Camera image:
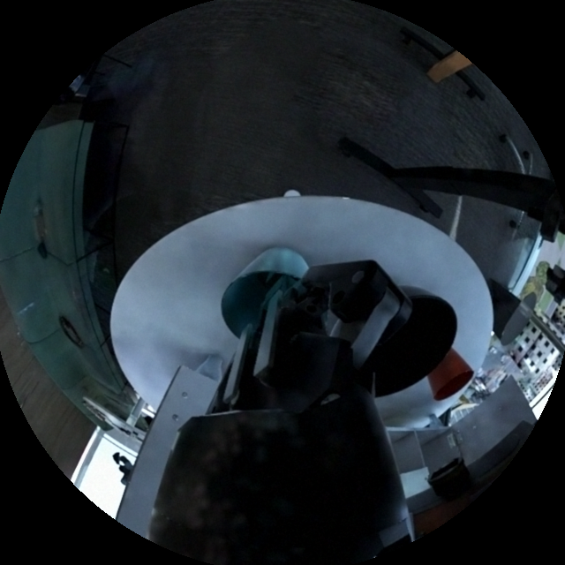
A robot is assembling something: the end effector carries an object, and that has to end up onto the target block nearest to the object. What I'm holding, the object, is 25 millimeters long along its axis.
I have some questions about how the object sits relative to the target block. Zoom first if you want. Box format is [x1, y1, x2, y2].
[230, 240, 330, 340]
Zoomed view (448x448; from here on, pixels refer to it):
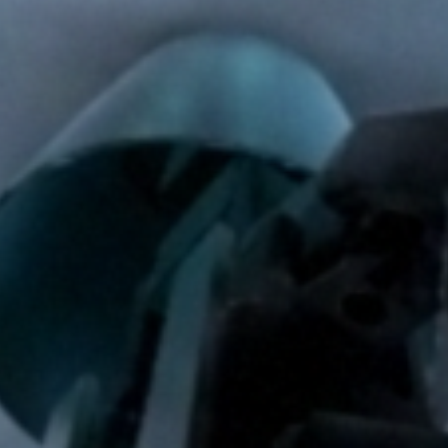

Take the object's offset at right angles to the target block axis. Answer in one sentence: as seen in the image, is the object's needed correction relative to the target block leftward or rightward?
Its needed correction is leftward.

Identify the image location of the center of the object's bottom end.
[248, 235]

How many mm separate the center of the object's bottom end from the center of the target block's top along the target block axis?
17.4 mm

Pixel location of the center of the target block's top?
[237, 191]

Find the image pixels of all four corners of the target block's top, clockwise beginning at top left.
[227, 114], [320, 185], [246, 261], [156, 197]

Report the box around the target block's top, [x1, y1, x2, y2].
[156, 114, 320, 261]

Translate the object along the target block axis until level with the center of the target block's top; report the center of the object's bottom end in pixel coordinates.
[252, 195]

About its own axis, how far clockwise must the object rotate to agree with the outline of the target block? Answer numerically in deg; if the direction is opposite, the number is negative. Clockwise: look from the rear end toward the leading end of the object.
-0.1

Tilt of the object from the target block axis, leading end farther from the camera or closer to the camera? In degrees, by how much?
farther, 5.5°
